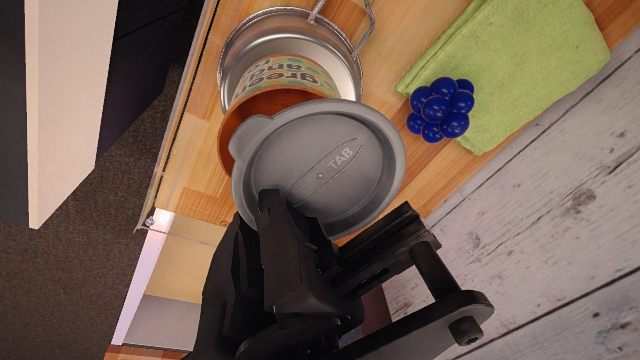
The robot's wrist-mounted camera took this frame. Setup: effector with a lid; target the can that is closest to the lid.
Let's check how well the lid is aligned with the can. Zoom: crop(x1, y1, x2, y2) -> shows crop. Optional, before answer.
crop(150, 10, 500, 360)
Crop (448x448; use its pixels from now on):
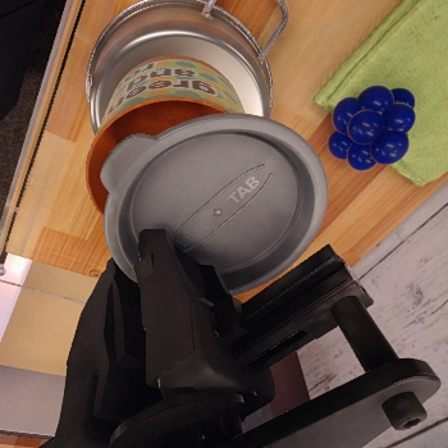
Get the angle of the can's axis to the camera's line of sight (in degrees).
33°
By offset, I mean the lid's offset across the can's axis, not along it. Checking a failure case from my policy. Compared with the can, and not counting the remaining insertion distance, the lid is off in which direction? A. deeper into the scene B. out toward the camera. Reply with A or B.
B
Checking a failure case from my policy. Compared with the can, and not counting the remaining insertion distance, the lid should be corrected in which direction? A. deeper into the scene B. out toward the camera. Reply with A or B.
A
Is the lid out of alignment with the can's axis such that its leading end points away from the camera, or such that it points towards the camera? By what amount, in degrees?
away, 1°
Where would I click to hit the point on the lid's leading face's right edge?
x=300, y=199
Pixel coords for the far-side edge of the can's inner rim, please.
x=185, y=247
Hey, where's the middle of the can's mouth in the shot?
x=178, y=185
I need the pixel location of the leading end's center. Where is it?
x=217, y=211
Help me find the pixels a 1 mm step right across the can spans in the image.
2.8
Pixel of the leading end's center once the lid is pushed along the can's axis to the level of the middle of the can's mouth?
x=211, y=175
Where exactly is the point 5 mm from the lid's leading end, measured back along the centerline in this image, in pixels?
x=220, y=221
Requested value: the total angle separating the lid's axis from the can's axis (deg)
7°
